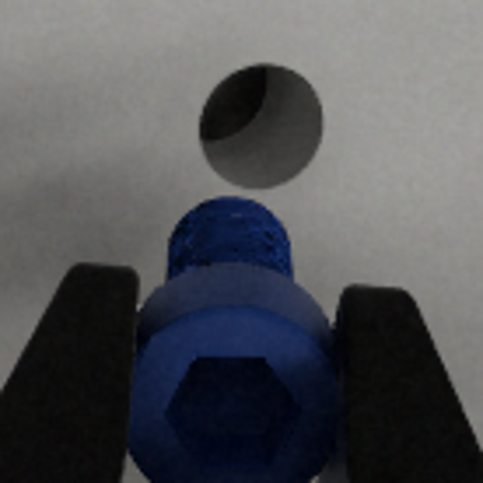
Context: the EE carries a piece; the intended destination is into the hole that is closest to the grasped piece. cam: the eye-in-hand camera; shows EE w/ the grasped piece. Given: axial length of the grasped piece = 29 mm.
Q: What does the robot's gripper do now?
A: Tilt the piece's back end 15 deg right, pivoting on its leading end. Shift the piece 5.3 mm right and 5.9 mm toward the top of the picture. Then guide it straight in.
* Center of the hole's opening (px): [262, 127]
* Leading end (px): [229, 251]
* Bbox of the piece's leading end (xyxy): [167, 193, 290, 309]
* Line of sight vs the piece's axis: 19 deg
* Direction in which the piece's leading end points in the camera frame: [-0.07, -0.30, 0.95]
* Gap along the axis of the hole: 9.9 mm
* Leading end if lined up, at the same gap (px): [303, 161]
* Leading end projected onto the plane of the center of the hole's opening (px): [191, 213]
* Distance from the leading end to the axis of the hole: 7.9 mm
